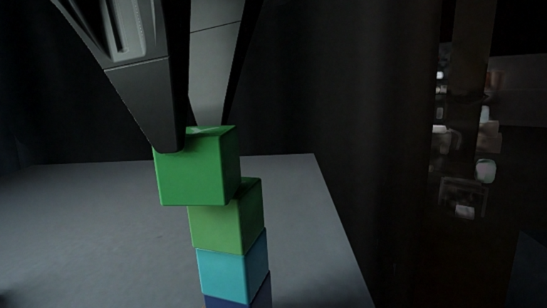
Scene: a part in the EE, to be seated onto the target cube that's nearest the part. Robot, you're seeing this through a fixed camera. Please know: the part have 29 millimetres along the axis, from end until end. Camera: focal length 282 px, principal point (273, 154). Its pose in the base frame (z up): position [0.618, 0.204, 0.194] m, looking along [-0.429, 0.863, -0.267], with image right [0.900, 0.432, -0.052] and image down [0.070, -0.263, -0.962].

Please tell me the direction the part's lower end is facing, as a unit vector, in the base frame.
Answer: [0.00, -0.03, -1.00]

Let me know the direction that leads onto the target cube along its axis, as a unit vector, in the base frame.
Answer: [0.00, 0.00, -1.00]

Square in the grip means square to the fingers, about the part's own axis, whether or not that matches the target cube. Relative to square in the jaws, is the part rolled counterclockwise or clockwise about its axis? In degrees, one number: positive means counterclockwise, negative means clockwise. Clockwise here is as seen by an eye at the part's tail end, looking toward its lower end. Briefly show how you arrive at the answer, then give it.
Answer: Across its lower end, its midline runs from (174, 193) to (235, 193)
Square in the fingers, that would run from (178, 190) to (233, 196)
So it's rolled about 13° counterclockwise
Answer: 13

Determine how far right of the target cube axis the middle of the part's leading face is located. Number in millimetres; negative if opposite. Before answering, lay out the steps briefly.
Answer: Lower end at (204, 193), target cube at (225, 185)
Gap along the axis ≈ 1.4 mm
Pushed straight on, it lands at (205, 196)
Its miss has a component of 21.1 px left
Scale that way ≈ 2.11 px/mm
Offset = 21.1 / 2.11 = 10.0 mm
Answer: -10.0

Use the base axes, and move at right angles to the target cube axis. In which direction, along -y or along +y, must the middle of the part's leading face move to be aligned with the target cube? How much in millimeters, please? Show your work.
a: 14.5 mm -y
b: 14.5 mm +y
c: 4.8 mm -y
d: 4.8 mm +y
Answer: Move right ≈ 10.0 mm, along [0.77, 0.63, 0.00]
Move farther from the camera ≈ 10.6 mm, along [-0.63, 0.77, 0.00]
y: 10.0 × 0.63 + 10.6 × 0.77 = 14.5 mm
Answer: b

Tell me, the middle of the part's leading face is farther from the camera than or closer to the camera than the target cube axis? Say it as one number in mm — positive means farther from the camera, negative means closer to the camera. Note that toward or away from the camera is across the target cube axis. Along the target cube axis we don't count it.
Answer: -10.6

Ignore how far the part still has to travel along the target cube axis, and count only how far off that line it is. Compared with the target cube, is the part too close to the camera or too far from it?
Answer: Too close

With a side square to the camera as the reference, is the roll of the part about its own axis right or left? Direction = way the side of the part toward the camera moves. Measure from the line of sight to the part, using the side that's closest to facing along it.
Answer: Left

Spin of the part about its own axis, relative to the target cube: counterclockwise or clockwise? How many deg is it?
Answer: Counterclockwise, 13°

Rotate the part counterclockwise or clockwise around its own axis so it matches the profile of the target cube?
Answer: Clockwise

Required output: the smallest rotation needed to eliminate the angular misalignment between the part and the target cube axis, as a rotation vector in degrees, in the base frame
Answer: [1, 0, 0]
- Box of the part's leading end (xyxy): [159, 182, 242, 207]
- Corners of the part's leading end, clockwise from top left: (159, 206), (186, 182), (242, 182), (227, 207)
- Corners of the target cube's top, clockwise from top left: (183, 194), (214, 173), (262, 177), (238, 200)
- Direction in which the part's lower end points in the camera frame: [0.04, 0.97, 0.24]
